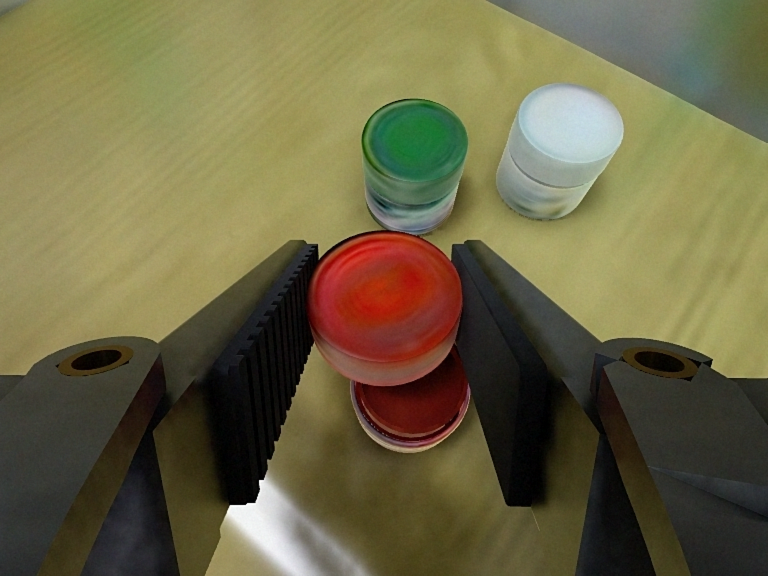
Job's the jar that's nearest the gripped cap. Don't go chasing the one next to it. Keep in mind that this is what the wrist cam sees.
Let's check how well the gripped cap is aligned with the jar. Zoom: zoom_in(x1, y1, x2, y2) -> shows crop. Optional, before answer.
zoom_in(220, 170, 560, 510)
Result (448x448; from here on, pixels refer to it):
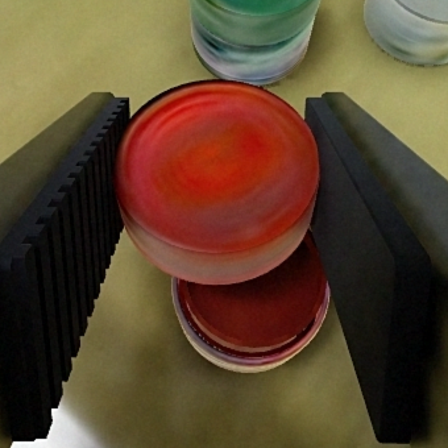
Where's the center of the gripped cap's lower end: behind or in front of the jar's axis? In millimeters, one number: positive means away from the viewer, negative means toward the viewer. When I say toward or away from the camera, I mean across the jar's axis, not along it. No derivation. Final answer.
9.3
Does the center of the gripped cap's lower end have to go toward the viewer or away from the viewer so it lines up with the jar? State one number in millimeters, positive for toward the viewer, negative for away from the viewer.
9.3
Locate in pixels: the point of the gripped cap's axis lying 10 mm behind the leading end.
[215, 163]
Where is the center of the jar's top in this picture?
[253, 271]
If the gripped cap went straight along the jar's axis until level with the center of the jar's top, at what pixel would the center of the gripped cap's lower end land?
[216, 220]
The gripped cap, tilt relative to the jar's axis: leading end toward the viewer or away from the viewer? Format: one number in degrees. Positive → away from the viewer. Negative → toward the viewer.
-10
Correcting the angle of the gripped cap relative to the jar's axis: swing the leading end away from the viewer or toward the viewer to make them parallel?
Away
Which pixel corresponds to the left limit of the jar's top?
[180, 262]
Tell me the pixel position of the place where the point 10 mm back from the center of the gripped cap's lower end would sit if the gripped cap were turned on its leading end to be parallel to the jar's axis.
[216, 172]
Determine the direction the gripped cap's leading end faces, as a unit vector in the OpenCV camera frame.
[0.01, 0.55, 0.83]
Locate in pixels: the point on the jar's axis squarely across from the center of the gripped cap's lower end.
[258, 251]
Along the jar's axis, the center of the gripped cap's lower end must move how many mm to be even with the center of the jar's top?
Hard to tell when looking along the axis: roughly 10 to 23 mm. A look from the side would settle it.
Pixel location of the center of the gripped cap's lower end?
[216, 194]
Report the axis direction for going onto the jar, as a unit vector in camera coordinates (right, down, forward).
[0.00, 0.40, 0.92]
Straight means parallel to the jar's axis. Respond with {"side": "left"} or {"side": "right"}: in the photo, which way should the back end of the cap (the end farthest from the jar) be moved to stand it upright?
{"side": "right"}
